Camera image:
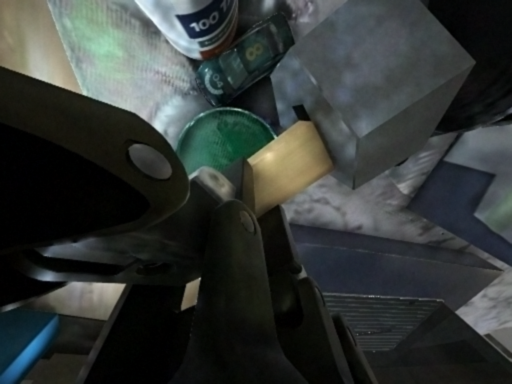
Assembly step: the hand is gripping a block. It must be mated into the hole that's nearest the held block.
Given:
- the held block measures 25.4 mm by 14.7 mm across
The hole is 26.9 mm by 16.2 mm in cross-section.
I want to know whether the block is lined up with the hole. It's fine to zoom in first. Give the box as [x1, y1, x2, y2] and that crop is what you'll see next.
[250, 80, 400, 230]
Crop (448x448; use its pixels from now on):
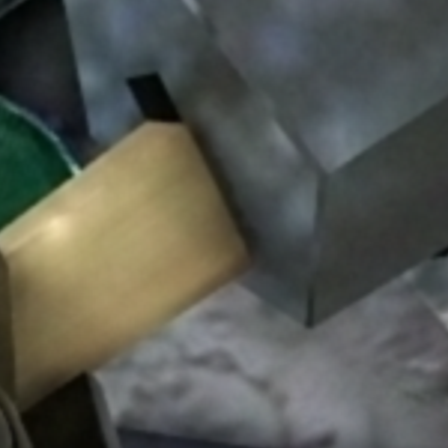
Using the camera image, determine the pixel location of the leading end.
(202, 191)
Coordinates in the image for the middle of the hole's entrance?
(177, 150)
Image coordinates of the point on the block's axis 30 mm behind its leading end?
(48, 299)
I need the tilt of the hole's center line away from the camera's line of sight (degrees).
74°
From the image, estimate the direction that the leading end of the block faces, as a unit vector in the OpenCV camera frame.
[0.81, -0.56, -0.17]
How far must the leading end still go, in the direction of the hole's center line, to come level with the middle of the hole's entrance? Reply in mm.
1.7 mm
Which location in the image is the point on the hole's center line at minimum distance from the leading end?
(168, 156)
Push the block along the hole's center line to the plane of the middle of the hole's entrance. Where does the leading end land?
(212, 184)
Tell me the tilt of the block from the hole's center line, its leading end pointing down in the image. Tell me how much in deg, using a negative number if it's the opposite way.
-1
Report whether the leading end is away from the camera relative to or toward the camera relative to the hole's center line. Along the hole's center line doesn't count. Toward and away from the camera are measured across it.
toward
